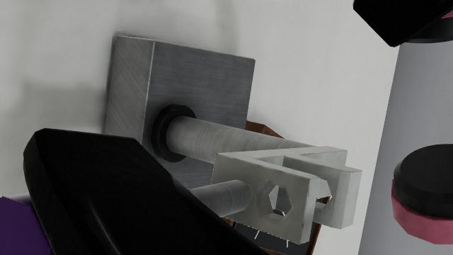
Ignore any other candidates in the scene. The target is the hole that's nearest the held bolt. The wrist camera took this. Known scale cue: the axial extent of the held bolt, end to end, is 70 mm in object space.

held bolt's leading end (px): x=242, y=194
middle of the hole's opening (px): x=273, y=202
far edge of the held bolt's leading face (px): x=231, y=196
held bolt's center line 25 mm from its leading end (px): x=187, y=208
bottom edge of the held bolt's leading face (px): x=245, y=206
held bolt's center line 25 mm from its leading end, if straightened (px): x=178, y=205
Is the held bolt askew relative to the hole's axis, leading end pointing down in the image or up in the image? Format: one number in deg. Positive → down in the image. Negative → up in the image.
-2
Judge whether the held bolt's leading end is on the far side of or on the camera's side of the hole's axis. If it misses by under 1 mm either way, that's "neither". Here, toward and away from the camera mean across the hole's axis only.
far side
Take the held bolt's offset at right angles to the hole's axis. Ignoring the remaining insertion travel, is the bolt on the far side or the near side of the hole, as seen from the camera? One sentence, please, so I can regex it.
It is on the far side.
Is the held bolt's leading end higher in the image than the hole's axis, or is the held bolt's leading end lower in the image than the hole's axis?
higher
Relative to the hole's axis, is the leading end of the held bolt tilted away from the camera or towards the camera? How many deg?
5 deg away
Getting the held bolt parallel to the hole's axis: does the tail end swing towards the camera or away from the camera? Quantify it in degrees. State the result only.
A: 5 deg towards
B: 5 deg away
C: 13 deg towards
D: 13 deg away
B
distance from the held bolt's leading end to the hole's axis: 4.2 mm
